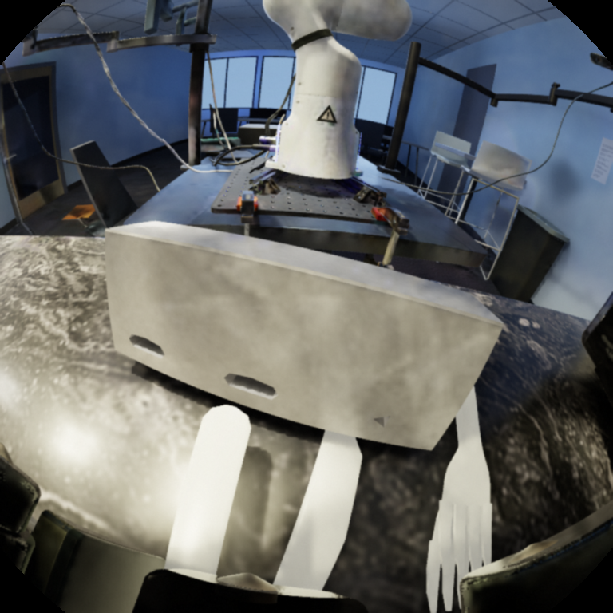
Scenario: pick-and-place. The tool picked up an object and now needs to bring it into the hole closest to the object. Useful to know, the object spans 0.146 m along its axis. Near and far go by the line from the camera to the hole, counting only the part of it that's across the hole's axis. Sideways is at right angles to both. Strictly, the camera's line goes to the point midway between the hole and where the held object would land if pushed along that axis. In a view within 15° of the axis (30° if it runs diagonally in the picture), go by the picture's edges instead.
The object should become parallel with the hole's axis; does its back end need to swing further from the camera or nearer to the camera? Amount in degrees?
9 degrees nearer
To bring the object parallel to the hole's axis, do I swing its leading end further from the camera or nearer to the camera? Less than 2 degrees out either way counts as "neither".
further
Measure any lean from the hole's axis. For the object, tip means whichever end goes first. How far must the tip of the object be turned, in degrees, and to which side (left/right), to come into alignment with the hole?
15 degrees, right
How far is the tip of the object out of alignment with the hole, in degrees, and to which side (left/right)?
15 degrees, left
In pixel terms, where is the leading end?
(230, 406)
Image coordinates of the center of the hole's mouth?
(250, 385)
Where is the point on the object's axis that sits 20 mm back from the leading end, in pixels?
(213, 475)
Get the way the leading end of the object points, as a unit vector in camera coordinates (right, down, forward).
[0.04, -0.58, 0.82]
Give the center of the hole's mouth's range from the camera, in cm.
8.1 cm
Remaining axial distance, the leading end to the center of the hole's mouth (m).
0.0107 m
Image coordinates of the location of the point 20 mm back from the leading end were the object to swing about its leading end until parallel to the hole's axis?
(194, 461)
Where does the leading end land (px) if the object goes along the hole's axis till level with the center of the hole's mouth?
(244, 384)
